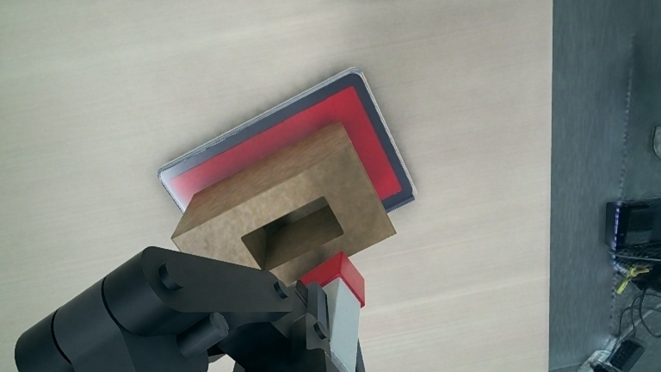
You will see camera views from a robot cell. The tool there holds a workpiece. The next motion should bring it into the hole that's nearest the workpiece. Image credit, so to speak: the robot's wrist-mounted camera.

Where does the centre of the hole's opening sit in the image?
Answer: (292, 235)

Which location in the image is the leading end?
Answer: (319, 287)

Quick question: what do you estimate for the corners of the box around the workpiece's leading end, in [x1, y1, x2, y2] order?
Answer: [273, 249, 365, 323]

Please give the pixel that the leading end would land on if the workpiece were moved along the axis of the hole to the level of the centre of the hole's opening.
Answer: (317, 273)

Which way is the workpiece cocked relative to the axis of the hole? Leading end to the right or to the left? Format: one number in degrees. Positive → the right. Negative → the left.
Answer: 8.6

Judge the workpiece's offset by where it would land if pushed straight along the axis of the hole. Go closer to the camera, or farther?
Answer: Closer.

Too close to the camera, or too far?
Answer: Too far.

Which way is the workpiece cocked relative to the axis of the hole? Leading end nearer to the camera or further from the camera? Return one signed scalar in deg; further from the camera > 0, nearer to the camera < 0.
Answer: 6.9

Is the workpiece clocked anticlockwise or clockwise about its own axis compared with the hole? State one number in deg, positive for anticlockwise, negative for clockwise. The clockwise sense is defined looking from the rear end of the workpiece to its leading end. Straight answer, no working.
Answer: 9.7
